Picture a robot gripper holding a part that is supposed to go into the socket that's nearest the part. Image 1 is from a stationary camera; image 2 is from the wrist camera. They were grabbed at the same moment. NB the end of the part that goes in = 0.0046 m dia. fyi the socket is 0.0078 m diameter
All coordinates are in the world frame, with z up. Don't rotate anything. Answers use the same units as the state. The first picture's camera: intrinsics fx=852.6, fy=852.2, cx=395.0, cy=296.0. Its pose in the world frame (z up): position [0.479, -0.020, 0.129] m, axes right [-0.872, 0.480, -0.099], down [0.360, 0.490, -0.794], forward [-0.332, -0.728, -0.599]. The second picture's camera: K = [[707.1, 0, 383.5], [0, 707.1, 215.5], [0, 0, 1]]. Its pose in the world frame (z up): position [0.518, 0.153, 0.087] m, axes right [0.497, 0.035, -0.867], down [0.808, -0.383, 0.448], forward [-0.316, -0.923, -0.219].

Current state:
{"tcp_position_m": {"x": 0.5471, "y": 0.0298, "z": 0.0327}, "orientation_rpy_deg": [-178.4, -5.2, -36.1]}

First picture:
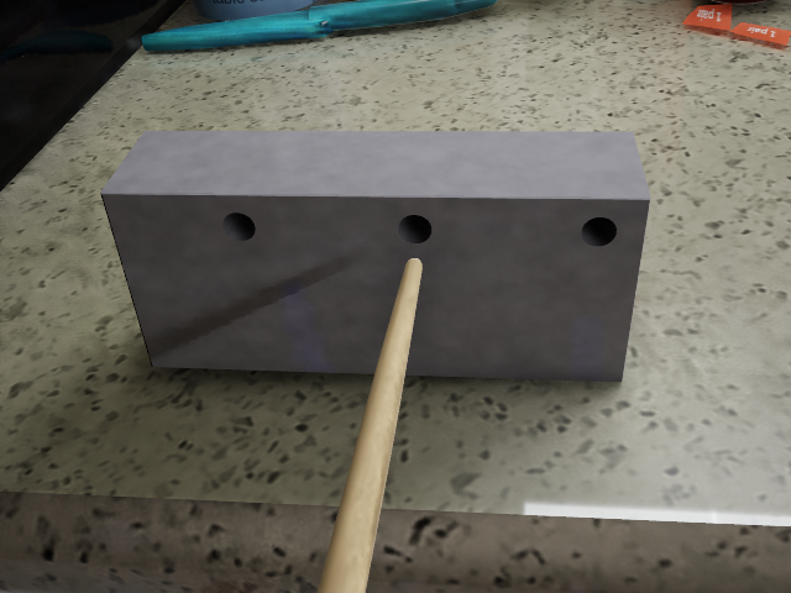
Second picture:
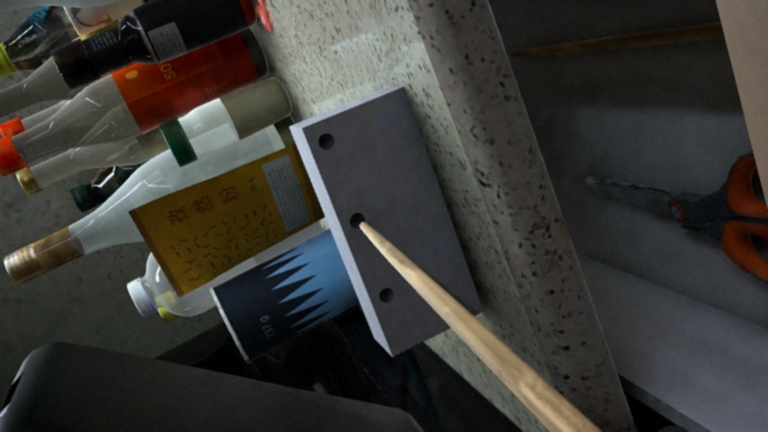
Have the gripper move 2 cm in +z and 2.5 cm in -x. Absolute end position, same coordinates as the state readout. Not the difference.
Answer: {"x": 0.5221, "y": 0.0298, "z": 0.0527}
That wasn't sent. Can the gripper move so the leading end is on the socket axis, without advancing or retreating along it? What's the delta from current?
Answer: {"x": 0.0012, "y": -0.0008, "z": -0.0017}
